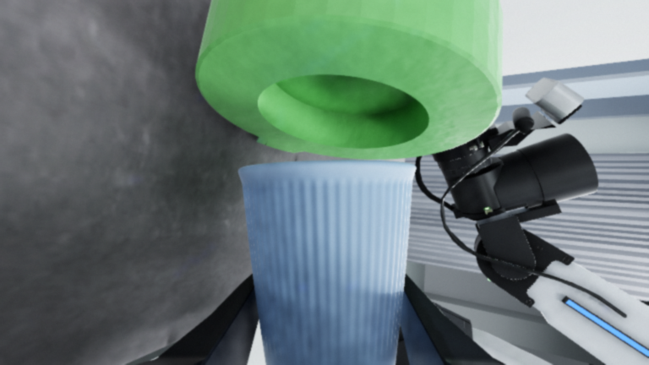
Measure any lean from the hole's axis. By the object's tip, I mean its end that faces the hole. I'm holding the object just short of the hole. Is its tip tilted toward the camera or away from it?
Toward the camera.

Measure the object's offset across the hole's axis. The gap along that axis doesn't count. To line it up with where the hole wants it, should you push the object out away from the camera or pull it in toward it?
Push out

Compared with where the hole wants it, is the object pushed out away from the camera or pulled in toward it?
Pulled in

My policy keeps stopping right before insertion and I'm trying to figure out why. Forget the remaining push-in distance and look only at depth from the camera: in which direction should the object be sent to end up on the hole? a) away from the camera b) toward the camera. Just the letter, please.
a

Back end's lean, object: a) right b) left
a

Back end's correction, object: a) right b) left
b

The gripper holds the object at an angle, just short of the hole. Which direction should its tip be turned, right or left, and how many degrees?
Right, 8 degrees

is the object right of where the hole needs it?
no

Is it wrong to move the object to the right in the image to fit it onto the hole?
No
